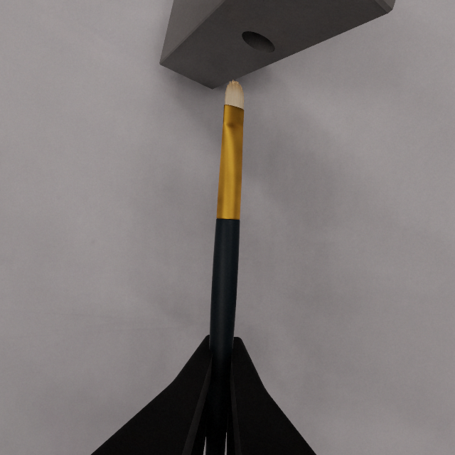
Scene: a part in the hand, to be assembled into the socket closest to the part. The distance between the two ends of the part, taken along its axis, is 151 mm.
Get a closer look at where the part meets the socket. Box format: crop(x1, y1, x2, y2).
crop(130, 0, 330, 200)
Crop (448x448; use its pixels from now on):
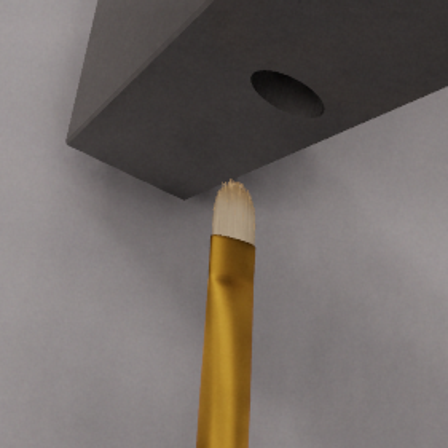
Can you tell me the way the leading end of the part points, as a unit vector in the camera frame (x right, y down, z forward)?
[0.05, -1.00, -0.05]
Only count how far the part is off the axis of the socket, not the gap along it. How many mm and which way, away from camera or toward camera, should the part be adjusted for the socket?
1.7 mm away from the camera.
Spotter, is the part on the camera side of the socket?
Yes
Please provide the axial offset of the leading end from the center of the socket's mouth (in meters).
0.0131
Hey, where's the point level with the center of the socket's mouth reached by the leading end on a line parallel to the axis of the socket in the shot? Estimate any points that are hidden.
(263, 80)
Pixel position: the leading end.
(237, 179)
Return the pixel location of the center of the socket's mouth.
(288, 95)
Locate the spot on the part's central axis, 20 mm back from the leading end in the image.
(229, 328)
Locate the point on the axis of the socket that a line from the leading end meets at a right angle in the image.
(262, 192)
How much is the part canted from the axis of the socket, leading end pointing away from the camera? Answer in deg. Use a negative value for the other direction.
+5
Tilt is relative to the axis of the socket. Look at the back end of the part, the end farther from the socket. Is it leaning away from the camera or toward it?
Toward it
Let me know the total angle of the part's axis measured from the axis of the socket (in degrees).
13
